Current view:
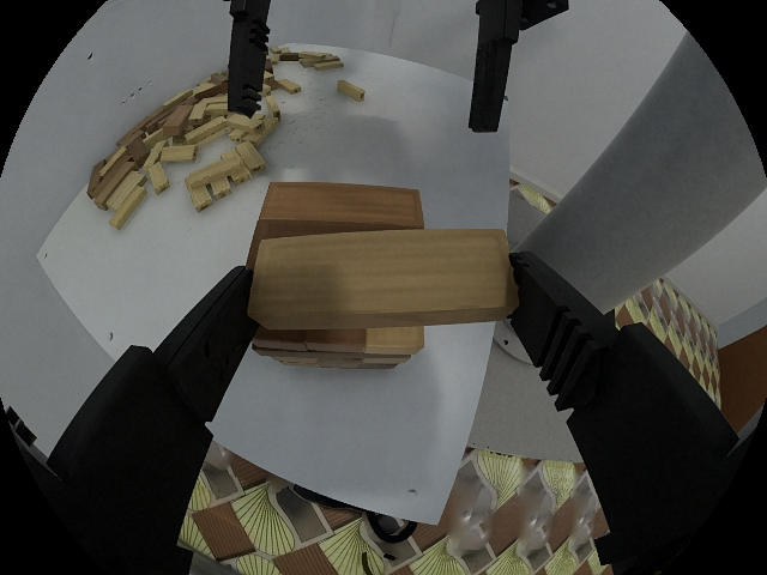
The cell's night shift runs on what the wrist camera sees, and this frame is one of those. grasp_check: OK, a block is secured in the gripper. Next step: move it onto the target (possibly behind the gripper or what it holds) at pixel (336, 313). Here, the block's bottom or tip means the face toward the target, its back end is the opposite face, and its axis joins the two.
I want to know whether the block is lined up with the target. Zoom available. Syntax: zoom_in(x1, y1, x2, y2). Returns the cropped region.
zoom_in(200, 180, 530, 510)
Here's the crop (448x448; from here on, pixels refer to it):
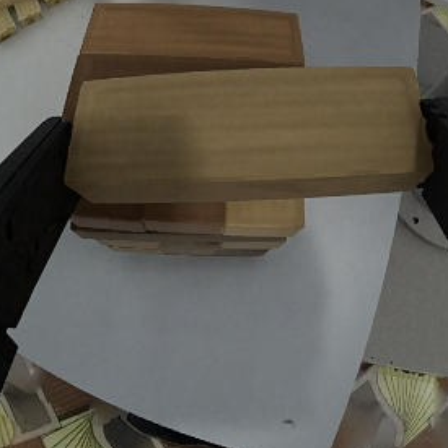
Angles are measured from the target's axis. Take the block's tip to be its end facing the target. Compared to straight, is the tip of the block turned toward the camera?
No
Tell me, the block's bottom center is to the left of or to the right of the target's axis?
Right
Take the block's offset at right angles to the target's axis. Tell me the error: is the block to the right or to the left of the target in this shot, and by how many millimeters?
To the right, 13.6 millimeters
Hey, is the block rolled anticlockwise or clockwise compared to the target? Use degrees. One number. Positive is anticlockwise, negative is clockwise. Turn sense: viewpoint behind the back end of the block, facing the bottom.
1
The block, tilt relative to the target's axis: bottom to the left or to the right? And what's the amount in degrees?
Right, 10 deg
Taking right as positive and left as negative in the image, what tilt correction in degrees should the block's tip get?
-10°
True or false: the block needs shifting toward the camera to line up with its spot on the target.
False
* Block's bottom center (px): (249, 149)
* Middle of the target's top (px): (185, 181)
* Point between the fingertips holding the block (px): (248, 143)
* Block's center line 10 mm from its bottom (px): (248, 127)
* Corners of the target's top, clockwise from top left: (148, 142), (227, 146), (226, 224), (141, 220)
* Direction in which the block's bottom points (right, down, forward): [0.04, 0.41, 0.91]
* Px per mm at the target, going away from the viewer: 3.5
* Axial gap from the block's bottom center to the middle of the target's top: 27.4 mm
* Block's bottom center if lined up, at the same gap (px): (184, 135)
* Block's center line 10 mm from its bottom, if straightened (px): (258, 125)
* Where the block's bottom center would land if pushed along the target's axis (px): (235, 192)
